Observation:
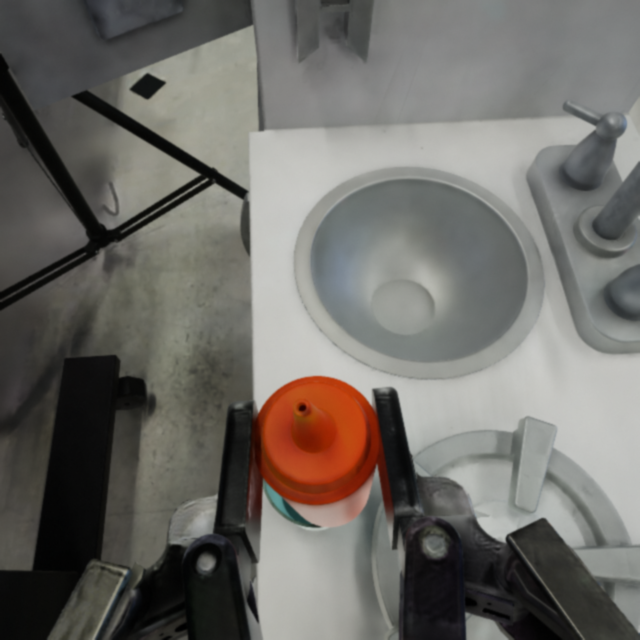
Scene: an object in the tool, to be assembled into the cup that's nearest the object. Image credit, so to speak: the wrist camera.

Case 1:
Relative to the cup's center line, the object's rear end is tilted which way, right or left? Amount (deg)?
left, 4°
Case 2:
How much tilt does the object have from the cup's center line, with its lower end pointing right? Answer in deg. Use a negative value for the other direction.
4
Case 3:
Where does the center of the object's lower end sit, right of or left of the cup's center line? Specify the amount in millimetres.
right, 5 mm
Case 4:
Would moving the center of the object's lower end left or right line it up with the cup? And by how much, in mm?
left, 5 mm
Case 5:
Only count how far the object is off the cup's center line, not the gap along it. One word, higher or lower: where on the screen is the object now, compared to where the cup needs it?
lower
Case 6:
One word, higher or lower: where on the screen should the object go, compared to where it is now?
higher
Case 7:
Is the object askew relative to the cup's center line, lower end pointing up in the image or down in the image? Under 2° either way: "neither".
neither
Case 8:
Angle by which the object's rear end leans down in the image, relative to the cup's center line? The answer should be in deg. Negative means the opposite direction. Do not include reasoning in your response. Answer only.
1
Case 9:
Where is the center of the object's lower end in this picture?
(329, 483)
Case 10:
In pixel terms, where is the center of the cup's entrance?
(316, 468)
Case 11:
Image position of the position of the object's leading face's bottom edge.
(329, 527)
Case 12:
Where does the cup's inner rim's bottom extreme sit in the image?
(315, 524)
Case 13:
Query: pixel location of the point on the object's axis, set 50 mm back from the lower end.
(322, 460)
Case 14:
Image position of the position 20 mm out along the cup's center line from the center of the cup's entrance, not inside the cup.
(316, 458)
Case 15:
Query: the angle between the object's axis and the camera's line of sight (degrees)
9°
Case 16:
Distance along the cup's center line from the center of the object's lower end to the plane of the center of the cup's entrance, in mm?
Hard to tell from nearly end-on: roughly 0 to 18 mm. A look from the side would settle it.
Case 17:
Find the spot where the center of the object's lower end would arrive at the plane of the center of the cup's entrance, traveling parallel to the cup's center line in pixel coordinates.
(329, 484)
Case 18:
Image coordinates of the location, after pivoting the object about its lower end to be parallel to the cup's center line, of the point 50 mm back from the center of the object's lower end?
(333, 458)
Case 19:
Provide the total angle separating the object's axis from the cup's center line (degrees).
4°
